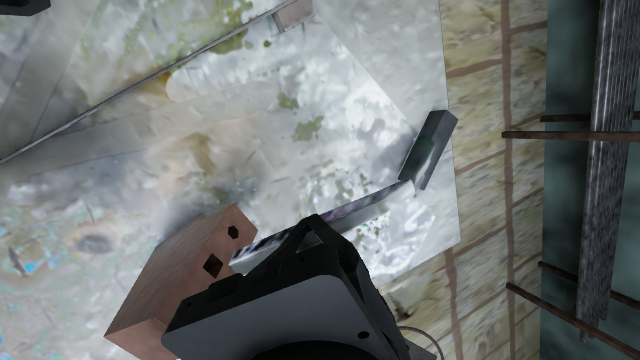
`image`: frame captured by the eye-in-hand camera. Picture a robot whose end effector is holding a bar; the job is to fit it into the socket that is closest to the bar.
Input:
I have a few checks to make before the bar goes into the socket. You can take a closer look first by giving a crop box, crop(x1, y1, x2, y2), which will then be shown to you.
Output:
crop(170, 220, 300, 350)
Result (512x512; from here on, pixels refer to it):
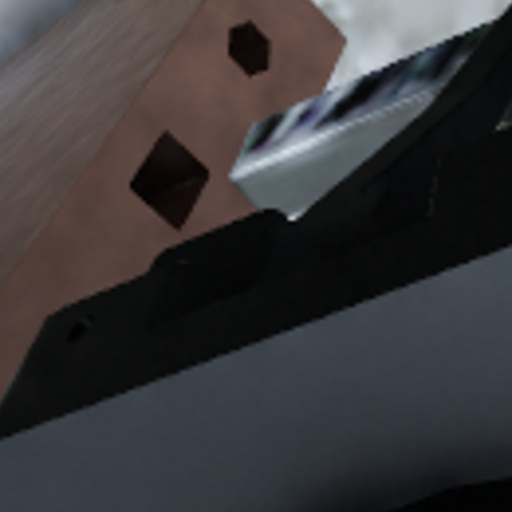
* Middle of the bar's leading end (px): (259,174)
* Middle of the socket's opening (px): (171,179)
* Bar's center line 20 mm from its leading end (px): (343,138)

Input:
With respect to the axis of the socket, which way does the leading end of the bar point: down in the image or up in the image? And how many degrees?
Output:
0°

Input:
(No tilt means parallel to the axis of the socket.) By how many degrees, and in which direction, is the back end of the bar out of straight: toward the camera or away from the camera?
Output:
8°, away from the camera
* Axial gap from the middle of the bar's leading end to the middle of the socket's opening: 32.2 mm

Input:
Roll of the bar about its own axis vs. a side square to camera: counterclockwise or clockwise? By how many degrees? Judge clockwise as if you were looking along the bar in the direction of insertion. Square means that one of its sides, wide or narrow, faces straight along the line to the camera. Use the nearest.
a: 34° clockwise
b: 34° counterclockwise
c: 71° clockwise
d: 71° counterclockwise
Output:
b
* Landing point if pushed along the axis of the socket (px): (147,221)

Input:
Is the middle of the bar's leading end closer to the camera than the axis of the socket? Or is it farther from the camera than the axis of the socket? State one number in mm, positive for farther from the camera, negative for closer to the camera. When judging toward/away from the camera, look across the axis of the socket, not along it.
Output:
-9.2

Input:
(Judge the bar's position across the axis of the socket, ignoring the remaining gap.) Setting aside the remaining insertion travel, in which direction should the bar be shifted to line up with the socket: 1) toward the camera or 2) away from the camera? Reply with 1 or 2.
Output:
2
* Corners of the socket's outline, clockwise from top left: (164,128), (212,173), (179,233), (127,186)
